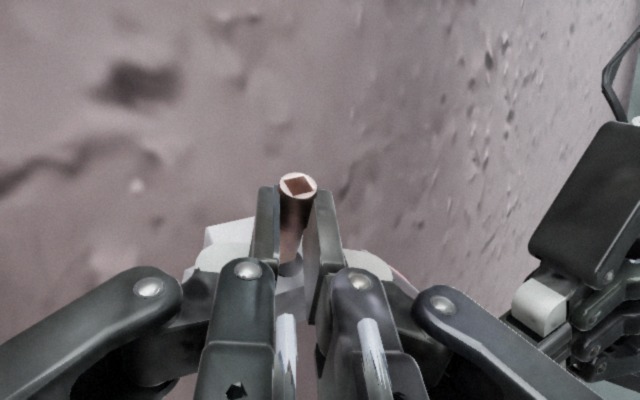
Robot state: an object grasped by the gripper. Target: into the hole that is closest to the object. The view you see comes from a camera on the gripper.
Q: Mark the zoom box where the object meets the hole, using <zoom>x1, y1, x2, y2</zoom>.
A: <zoom>190, 130, 370, 310</zoom>
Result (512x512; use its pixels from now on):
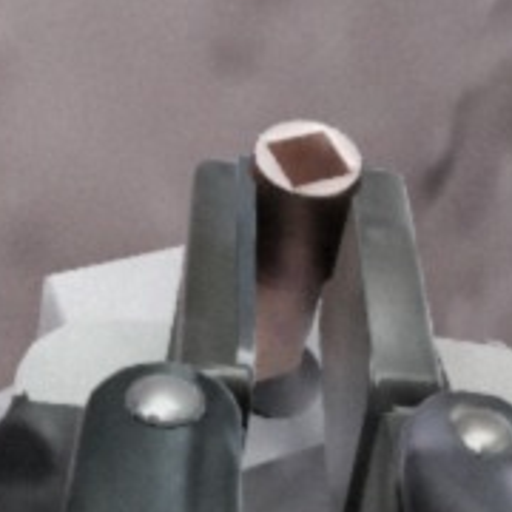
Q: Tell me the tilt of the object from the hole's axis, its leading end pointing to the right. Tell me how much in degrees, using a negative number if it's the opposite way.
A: 6.2
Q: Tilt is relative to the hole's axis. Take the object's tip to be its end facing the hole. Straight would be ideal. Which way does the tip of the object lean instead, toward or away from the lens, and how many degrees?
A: Toward the lens, 3.5°
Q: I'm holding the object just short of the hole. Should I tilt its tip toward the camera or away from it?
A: Away from the camera.
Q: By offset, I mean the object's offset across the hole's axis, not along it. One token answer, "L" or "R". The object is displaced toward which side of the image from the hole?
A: L
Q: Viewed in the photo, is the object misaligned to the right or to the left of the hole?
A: Left
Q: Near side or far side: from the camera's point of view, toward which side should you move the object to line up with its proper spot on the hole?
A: Far side
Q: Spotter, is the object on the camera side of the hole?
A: Yes
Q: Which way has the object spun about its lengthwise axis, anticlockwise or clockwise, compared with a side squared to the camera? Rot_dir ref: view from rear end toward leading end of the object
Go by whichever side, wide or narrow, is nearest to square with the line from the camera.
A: anticlockwise
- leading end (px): (266, 357)
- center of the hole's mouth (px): (272, 373)
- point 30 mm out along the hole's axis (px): (329, 234)
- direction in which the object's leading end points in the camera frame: [-0.19, 0.70, 0.69]
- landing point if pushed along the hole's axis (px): (255, 387)
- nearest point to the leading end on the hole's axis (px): (284, 343)
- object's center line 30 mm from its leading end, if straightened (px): (326, 206)
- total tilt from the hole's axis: 7.1 degrees
